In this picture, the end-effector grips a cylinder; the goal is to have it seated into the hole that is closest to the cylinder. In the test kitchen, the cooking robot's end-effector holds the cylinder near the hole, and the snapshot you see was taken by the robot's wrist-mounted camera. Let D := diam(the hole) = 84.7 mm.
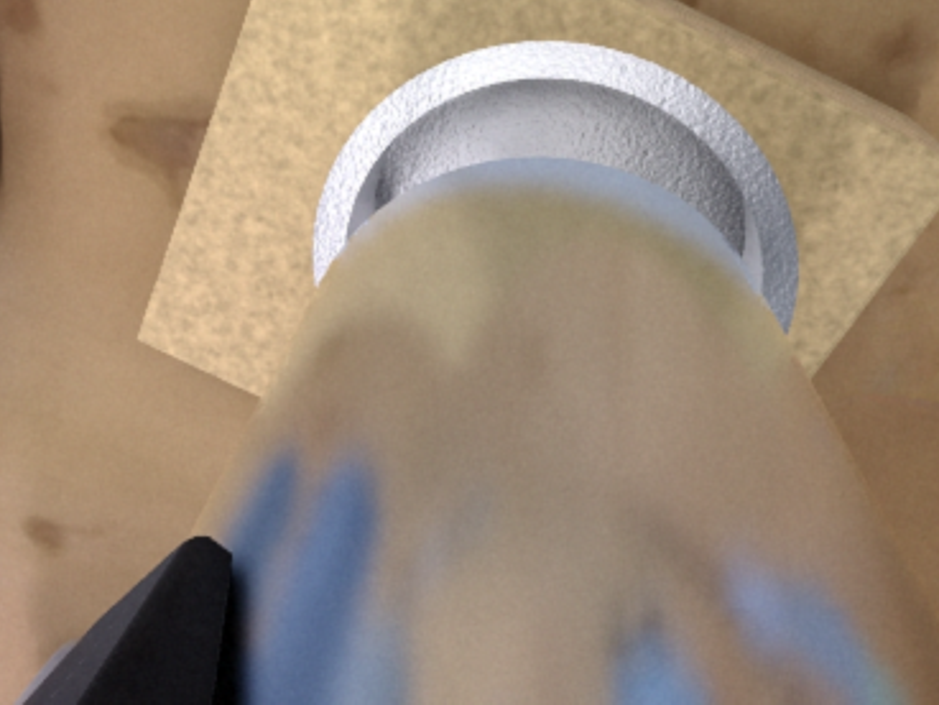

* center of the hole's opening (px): [546, 283]
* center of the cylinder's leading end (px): [535, 379]
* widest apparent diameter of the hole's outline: 419 px
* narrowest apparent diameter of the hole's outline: 375 px
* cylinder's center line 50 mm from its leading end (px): [537, 598]
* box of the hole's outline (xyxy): [344, 79, 762, 455]
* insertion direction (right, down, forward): [0.13, -0.37, 0.92]
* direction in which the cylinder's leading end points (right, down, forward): [0.05, -0.37, 0.93]
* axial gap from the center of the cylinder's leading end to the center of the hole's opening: 26.3 mm
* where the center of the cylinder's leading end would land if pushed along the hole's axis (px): [546, 310]
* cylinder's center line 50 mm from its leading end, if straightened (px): [502, 598]
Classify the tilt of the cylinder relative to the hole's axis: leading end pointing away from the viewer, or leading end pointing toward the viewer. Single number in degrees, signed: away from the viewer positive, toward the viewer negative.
1
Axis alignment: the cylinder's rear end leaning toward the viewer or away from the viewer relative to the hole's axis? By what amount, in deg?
toward, 1°
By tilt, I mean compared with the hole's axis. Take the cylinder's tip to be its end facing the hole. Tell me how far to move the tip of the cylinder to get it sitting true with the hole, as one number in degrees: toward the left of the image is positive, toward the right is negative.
-5°
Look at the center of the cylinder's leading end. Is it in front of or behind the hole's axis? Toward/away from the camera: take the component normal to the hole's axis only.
behind
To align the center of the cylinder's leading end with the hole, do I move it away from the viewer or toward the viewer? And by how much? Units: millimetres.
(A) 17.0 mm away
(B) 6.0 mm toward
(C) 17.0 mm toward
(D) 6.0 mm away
B
